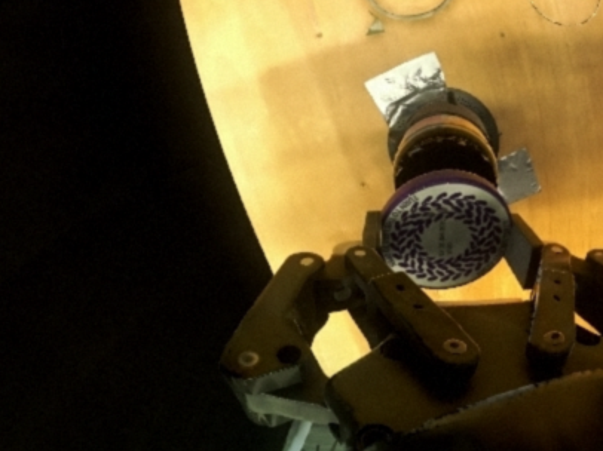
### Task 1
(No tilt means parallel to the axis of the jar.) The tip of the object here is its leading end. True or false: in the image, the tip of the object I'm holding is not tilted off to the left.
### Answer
False
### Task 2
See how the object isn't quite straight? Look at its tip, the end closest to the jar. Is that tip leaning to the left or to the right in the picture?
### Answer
Left
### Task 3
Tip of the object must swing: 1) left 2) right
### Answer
2
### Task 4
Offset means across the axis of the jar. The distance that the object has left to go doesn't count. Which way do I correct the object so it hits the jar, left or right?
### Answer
right
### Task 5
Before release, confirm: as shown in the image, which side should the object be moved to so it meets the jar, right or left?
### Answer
Right
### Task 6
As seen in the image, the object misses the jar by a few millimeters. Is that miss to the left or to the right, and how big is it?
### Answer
To the left, 2 mm
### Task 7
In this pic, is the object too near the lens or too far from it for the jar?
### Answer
Too far
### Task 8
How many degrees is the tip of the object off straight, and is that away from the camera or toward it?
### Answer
9.4°, toward the camera
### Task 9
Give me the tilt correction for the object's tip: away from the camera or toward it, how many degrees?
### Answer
Away from the camera, 9.4°
